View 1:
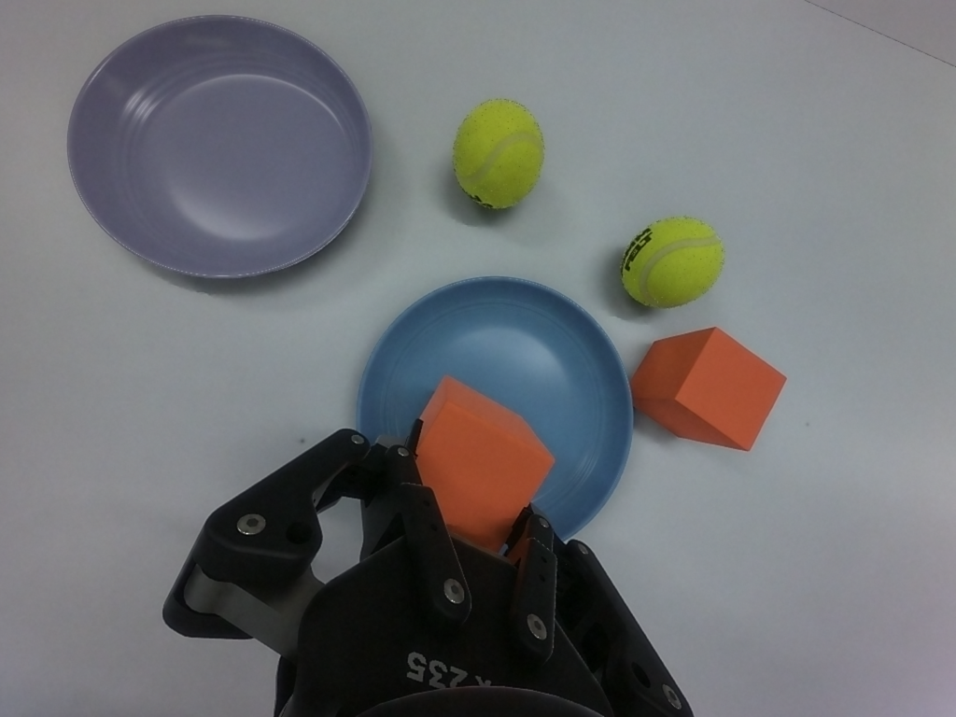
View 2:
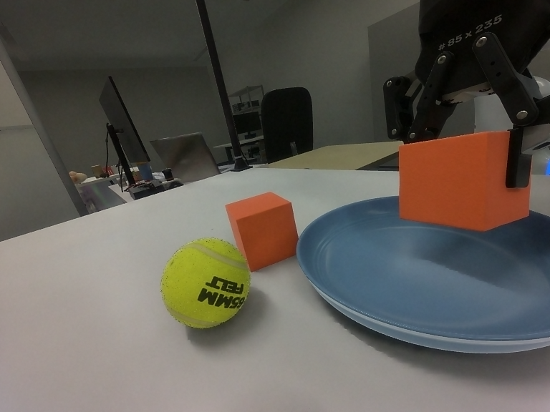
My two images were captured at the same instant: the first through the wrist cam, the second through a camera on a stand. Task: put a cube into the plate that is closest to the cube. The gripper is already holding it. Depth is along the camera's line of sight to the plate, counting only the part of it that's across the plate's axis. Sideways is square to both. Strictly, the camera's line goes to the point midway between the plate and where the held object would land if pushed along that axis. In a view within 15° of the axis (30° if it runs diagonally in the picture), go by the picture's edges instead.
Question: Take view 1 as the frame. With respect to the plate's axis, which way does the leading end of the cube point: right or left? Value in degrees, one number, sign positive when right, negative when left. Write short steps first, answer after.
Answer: Leading end at (460, 436)
50 mm back along its center line: (467, 473)
If it were straight, that would be at (465, 452)
The difference has a component of 2.3 px right
At about 2.02 px/mm, that's 2.3 / 2.02 = 1.1 mm
Its back end leans asin(1.1 / 50) = 1° that way, so its leading end points left
=> -1
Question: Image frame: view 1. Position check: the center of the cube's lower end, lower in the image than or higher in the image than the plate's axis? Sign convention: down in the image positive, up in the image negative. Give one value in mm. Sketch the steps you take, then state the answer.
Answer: Leading end at (460, 436), plate at (501, 412)
Gap along the axis ≈ 10.9 mm
Pushed straight in, it lands at (460, 433)
Its miss has a component of 20.8 px down in the image
Scale that way ≈ 1.44 px/mm
Offset = 20.8 / 1.44 = 14.4 mm
=> 14.4
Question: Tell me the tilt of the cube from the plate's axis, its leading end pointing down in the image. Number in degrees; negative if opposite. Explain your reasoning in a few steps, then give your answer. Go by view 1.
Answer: Leading end at (460, 436)
50 mm back along its center line: (467, 473)
If it were straight, that would be at (465, 452)
The difference has a component of 21.8 px down in the image
At about 2.08 px/mm, that's 21.8 / 2.08 = 10.5 mm
Its back end leans asin(10.5 / 50) = 12° that way, so its leading end points up in the image
=> -12
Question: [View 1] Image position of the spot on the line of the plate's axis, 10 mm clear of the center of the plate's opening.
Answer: (504, 413)
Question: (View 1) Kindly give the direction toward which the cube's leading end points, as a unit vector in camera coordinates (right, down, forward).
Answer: [-0.12, -0.12, 0.99]
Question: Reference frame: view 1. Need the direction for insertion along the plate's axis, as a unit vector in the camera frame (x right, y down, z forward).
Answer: [-0.10, 0.09, 0.99]
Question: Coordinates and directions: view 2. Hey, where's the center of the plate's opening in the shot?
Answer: (414, 234)
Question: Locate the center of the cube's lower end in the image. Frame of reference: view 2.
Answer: (459, 217)
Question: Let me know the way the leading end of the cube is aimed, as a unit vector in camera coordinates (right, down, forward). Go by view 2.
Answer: [0.09, 0.99, 0.14]
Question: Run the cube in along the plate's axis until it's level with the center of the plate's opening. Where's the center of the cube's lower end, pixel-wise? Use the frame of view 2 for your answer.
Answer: (458, 230)
